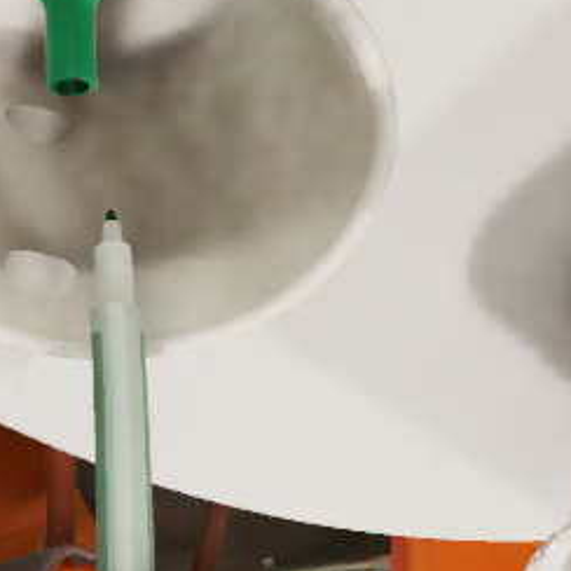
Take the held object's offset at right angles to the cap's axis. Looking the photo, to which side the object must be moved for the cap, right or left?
Left
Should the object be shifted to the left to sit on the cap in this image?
Yes
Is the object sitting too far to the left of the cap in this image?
No
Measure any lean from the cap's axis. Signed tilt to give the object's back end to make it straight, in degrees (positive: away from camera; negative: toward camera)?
+8.9°
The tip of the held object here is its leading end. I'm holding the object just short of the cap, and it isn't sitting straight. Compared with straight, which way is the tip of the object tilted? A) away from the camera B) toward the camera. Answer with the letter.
A
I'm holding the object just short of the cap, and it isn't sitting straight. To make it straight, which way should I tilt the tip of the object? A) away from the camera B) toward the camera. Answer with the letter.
B
